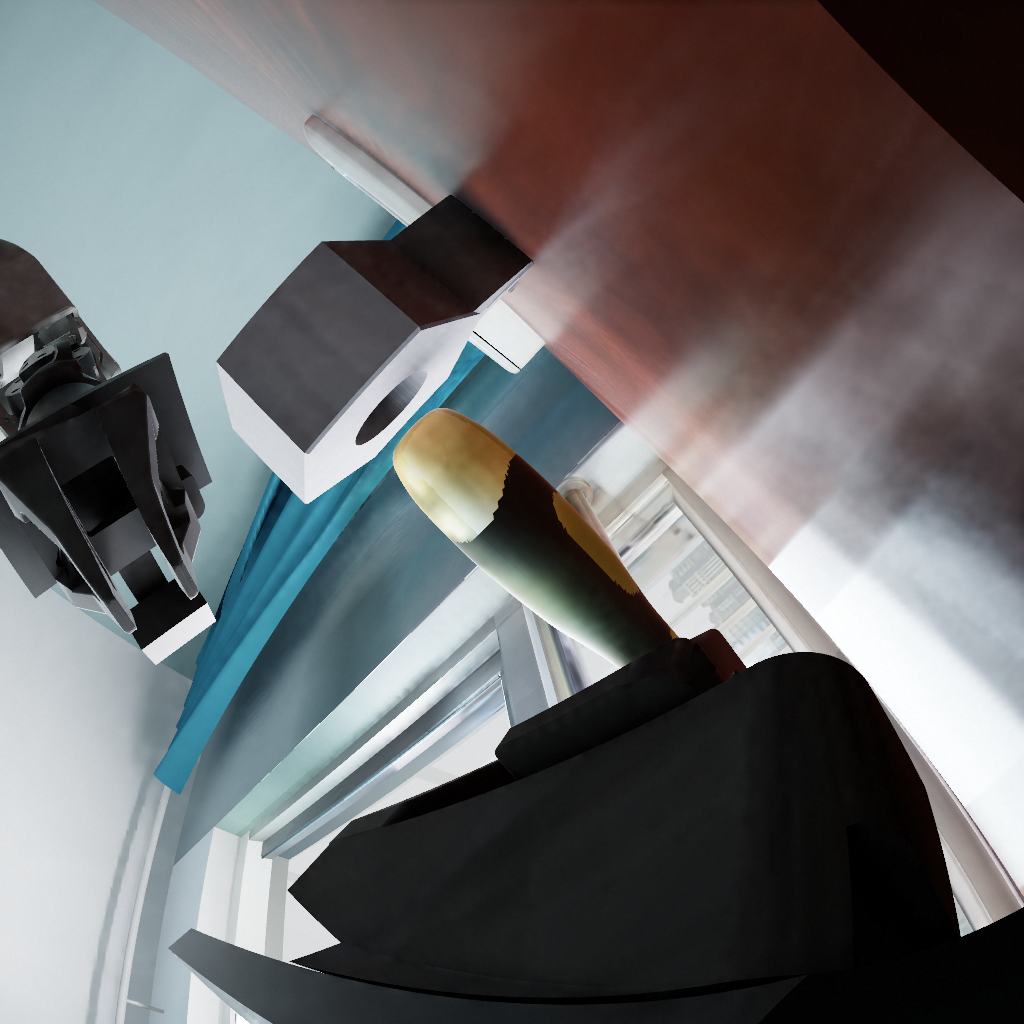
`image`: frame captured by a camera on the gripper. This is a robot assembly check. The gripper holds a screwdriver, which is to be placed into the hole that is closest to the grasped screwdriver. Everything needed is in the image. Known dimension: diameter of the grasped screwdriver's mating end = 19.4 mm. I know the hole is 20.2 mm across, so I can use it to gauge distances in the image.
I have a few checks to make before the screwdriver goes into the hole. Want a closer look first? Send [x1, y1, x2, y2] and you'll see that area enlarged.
[280, 260, 690, 670]
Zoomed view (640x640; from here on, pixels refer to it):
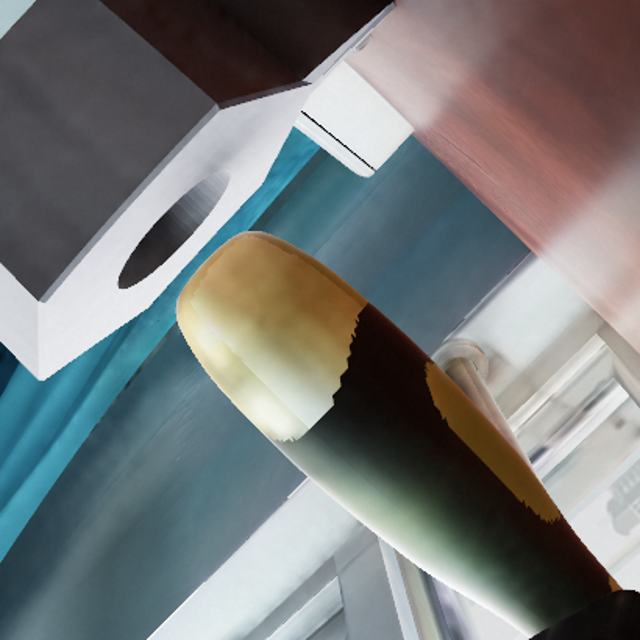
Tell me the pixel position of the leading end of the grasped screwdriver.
(204, 262)
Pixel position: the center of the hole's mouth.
(174, 230)
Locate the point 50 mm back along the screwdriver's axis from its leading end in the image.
(499, 537)
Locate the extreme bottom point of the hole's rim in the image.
(120, 289)
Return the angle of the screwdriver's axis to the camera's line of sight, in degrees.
81°
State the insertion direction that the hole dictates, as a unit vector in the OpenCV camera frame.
[-0.73, -0.68, -0.09]
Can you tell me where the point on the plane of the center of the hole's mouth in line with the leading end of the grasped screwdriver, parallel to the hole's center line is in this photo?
(167, 227)
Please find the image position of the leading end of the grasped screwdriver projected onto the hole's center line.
(210, 263)
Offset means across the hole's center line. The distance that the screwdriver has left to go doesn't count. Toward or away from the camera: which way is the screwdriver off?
Toward the camera
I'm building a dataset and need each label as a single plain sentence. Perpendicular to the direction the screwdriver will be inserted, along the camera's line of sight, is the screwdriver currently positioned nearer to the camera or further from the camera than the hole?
It is positioned nearer to the camera.
